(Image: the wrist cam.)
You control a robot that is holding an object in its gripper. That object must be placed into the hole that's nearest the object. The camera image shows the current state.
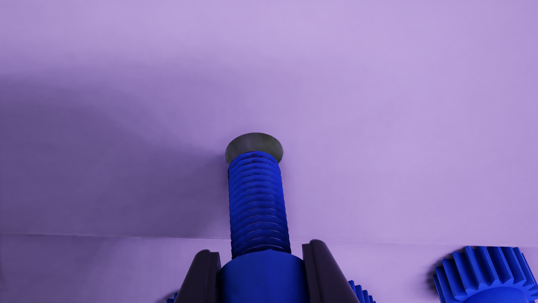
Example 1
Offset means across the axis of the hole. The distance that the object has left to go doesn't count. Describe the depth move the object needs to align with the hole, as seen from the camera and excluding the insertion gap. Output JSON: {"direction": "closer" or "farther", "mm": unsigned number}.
{"direction": "closer", "mm": 2}
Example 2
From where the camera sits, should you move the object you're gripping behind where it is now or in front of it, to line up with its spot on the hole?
In front
